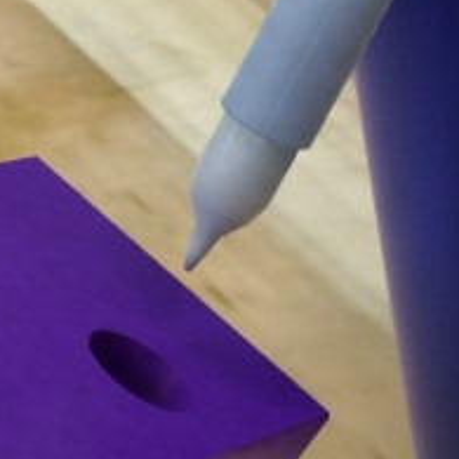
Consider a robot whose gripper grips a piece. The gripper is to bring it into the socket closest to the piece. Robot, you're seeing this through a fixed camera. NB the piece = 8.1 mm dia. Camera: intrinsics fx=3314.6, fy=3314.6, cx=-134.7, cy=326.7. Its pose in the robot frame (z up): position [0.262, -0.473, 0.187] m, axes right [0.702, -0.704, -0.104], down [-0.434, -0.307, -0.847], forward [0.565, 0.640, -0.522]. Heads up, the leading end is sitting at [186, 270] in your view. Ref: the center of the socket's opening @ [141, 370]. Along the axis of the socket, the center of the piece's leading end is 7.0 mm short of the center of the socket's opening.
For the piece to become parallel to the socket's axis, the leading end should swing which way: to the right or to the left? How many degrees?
7° left
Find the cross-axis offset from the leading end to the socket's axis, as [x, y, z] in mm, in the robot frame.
[-4.8, -4.3, 0.6]
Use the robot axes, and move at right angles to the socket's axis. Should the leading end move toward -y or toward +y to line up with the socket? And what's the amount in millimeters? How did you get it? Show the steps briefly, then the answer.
Move to the right ≈ 1.8 mm, along [0.27, -0.79, -0.54]
Move away from the viewer ≈ -6.2 mm, along [0.85, 0.47, -0.26]
y: 1.8 × -0.79 + -6.2 × 0.47 = -4.3 mm
Answer: 4.3 mm -y
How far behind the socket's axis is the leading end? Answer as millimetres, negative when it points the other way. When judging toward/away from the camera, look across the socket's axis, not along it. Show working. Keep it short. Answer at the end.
Leading end at [186, 270], socket at [141, 370]
Gap along the axis ≈ 7.0 mm
Pushed straight in, it lands at [139, 335]
Its miss has a component of 28.3 px away from the viewer
Scale that way ≈ 4.56 px/mm
Offset = 28.3 / 4.56 = 6.2 mm
Answer: 6.2
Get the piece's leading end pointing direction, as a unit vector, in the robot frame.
[-0.45, 0.27, -0.85]
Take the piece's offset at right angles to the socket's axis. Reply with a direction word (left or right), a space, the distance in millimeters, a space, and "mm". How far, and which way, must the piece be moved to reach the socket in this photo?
right 1.8 mm
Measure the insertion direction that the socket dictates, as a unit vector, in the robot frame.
[-0.46, 0.39, -0.80]
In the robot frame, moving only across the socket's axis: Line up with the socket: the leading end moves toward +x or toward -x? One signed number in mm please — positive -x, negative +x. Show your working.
Move to the right ≈ 1.8 mm, along [0.27, -0.79, -0.54]
Move away from the viewer ≈ -6.2 mm, along [0.85, 0.47, -0.26]
x: 1.8 × 0.27 + -6.2 × 0.85 = -4.8 mm
Answer: 4.8
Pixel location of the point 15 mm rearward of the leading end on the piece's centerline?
[271, 112]
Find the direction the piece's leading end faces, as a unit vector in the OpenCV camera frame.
[-0.42, 0.83, 0.36]
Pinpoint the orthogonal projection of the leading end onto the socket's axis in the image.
[189, 304]
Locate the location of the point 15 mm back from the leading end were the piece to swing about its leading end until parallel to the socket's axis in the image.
[290, 126]
